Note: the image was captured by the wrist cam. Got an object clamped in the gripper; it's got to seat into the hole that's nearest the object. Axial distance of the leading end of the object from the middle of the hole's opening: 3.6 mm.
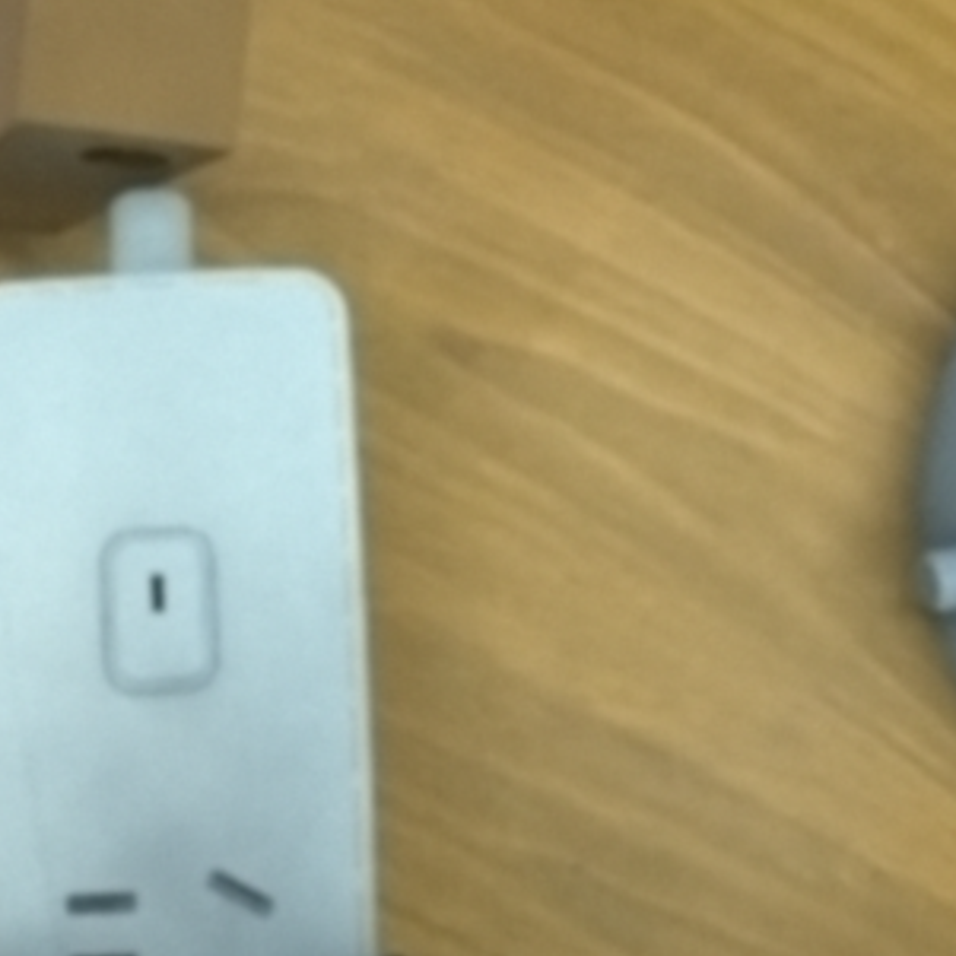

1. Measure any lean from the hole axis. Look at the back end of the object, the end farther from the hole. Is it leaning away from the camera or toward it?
Toward it

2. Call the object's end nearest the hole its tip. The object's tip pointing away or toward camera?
away

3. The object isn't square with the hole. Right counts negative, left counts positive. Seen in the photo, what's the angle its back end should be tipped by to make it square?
6°

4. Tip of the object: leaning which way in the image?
Left

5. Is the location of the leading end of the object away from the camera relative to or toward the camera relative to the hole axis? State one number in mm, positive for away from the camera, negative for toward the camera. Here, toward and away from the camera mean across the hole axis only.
9

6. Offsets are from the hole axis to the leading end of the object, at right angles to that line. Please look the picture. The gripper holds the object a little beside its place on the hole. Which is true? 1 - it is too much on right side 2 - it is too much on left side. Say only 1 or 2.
1

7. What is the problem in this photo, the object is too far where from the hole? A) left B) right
B

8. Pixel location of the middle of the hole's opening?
[124, 157]

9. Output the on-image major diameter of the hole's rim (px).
93 px

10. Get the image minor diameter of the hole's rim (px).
20 px

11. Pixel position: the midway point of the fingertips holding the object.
[174, 935]

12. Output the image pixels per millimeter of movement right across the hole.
8.9

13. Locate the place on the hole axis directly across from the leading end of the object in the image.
[121, 187]

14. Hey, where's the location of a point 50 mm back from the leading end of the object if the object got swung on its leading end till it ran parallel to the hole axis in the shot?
[116, 608]

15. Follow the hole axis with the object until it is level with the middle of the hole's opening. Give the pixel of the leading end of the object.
[152, 175]

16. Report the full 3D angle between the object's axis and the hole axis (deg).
16°
